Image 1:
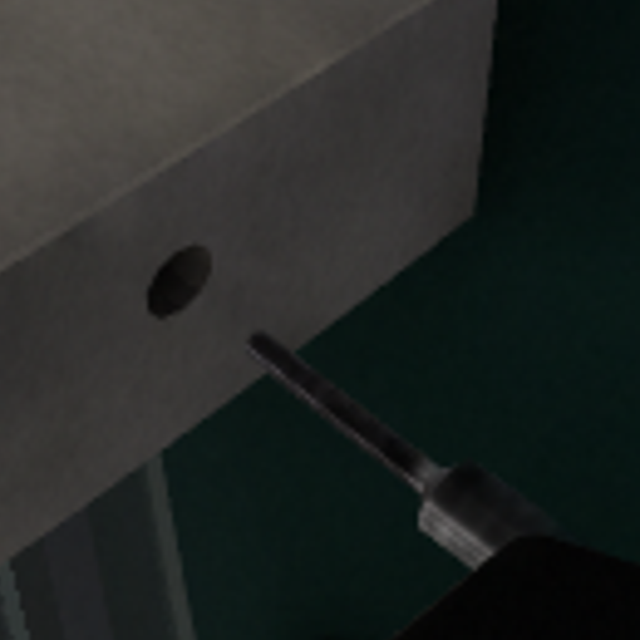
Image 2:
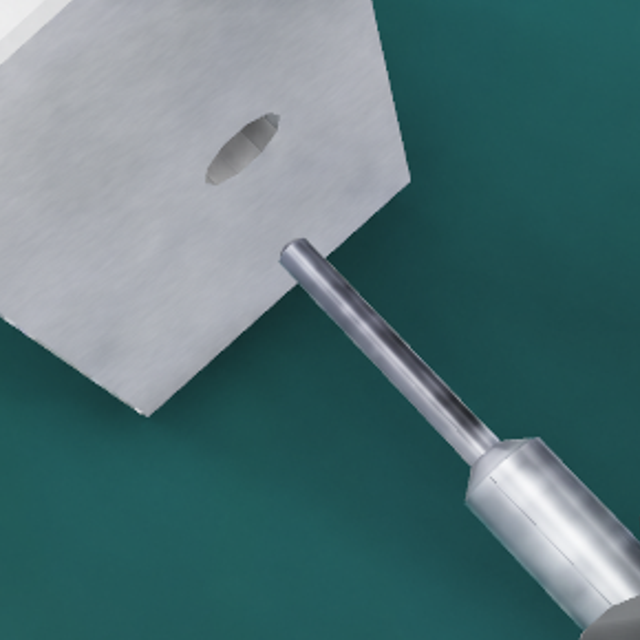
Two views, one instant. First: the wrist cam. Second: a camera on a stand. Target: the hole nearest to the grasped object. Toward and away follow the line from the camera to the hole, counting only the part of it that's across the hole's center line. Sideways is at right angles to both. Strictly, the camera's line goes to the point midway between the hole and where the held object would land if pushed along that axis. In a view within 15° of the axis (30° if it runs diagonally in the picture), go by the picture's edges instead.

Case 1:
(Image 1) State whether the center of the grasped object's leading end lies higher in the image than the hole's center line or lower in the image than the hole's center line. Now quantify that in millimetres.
0.0 mm

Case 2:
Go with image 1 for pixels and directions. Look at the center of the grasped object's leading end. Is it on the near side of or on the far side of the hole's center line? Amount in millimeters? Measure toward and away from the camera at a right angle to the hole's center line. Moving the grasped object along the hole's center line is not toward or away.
far side, 2.4 mm

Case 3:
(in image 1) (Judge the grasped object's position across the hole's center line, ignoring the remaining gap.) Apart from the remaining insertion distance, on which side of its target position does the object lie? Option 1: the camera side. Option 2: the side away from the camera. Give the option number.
2
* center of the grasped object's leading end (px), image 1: (251, 339)
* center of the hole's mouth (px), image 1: (179, 281)
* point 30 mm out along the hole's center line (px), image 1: (494, 524)
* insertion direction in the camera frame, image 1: [-0.70, -0.42, 0.57]
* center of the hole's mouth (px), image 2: (242, 149)
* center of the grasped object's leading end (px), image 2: (287, 245)
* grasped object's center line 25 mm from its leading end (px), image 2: (573, 546)
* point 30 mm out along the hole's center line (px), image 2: (582, 502)
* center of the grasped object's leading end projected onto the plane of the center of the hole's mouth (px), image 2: (221, 175)
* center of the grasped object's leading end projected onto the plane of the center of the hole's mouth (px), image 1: (192, 292)

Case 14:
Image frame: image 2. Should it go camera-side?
Yes.

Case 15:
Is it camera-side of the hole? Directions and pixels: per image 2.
No.
